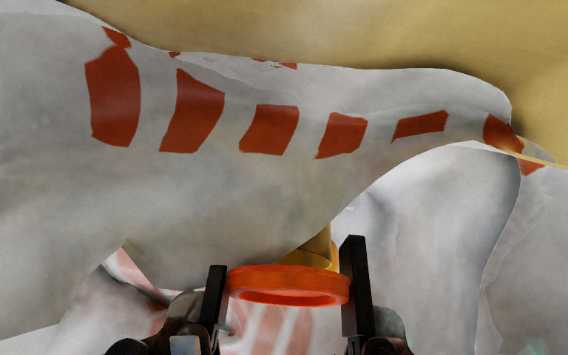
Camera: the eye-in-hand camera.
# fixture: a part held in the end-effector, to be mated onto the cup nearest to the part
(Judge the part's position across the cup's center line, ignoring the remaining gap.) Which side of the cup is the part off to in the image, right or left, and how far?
Right, 2 mm
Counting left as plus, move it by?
2 mm
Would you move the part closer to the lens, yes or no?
No
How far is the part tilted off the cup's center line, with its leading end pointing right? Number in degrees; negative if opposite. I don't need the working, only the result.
-4
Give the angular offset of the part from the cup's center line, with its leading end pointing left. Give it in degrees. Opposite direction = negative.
4
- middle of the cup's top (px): (286, 260)
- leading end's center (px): (288, 279)
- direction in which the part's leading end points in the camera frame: [0.04, -0.85, 0.53]
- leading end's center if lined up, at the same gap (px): (283, 286)
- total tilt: 4 degrees
